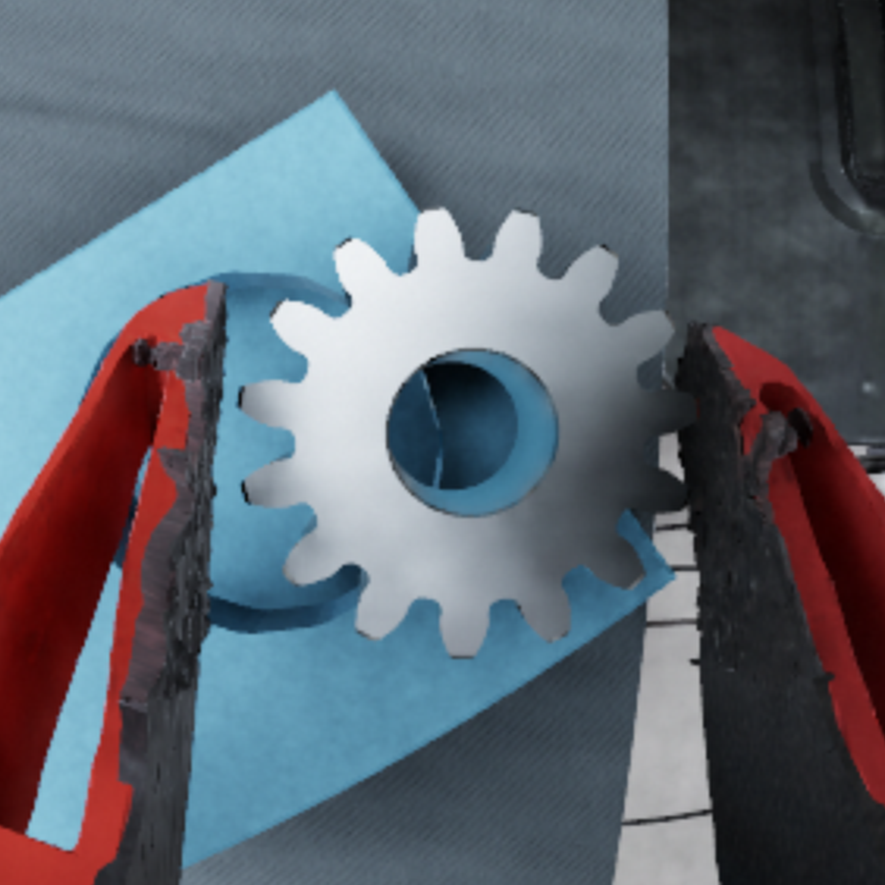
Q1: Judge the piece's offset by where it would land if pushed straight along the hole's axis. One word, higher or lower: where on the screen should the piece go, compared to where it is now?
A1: lower
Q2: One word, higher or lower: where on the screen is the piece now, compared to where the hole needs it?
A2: higher
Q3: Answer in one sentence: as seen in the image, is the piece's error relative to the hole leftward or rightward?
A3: Its error is rightward.
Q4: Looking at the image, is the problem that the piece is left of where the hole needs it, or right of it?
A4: It's right of it.
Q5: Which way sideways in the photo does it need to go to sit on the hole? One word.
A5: left
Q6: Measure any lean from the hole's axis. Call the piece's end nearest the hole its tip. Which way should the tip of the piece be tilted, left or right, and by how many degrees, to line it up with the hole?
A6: Right, 1.5 degrees
